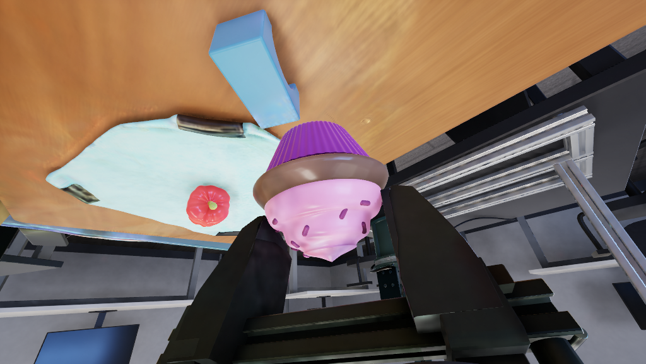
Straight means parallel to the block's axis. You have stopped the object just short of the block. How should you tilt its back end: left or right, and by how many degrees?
Left, 4.5°
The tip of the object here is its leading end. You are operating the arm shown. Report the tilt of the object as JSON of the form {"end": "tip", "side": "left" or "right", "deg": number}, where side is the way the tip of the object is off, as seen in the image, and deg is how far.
{"end": "tip", "side": "left", "deg": 4.5}
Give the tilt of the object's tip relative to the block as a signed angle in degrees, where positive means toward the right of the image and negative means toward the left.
-4.5°
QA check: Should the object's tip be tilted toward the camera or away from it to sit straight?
The tip should be tilted 5.4° away from the camera.
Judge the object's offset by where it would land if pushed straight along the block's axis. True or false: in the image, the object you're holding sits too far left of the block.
False
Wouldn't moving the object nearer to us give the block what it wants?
No
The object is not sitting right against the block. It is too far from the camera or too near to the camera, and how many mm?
Too near to the camera, by 19.6 mm.
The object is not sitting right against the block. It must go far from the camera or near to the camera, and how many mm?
Far from the camera, by 19.6 mm.
